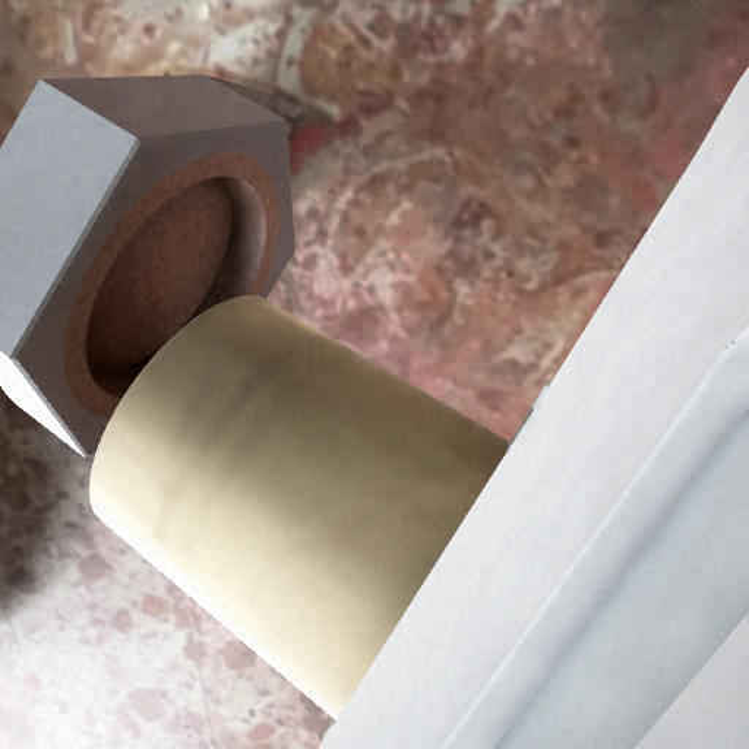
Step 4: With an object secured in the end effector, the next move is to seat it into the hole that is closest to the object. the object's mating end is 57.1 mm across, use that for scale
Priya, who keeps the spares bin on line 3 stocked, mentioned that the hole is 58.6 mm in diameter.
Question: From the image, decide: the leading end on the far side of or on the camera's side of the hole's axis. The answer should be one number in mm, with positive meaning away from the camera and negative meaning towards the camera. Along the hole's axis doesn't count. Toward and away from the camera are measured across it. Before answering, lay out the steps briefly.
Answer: Leading end at (190, 409), hole at (185, 292)
Gap along the axis ≈ 22.5 mm
Pushed straight in, it lands at (113, 354)
Its miss has a component of 21.7 px towards the camera
Scale that way ≈ 2.38 px/mm
Offset = 21.7 / 2.38 = 9.1 mm
So: -9.1

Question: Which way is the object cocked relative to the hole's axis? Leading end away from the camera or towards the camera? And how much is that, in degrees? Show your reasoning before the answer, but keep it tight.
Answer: If it were straight, the object would be seen about 65° from end-on
It's seen about 67° from end-on
Its back end leans 67 - 65 = 2° away from the camera, so its leading end points towards the camera
So: towards, 2°
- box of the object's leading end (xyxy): [86, 292, 274, 520]
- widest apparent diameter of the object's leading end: 274 px
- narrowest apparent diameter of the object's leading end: 110 px
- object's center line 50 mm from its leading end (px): (386, 546)
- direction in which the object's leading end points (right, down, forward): [-0.82, -0.53, 0.22]
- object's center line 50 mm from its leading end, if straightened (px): (384, 548)
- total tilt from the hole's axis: 2°
